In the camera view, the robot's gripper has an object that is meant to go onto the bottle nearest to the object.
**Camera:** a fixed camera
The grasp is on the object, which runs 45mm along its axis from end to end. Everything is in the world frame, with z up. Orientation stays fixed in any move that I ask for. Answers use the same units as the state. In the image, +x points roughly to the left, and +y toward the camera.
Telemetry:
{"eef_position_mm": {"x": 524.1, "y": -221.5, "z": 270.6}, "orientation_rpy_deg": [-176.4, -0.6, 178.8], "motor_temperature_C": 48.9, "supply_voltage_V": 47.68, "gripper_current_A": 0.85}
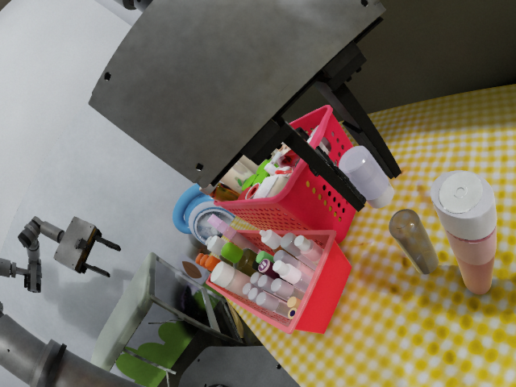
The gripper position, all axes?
{"x": 524.1, "y": -221.5, "z": 270.6}

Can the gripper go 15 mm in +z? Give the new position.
{"x": 524.1, "y": -221.5, "z": 285.6}

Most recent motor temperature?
48.9 C
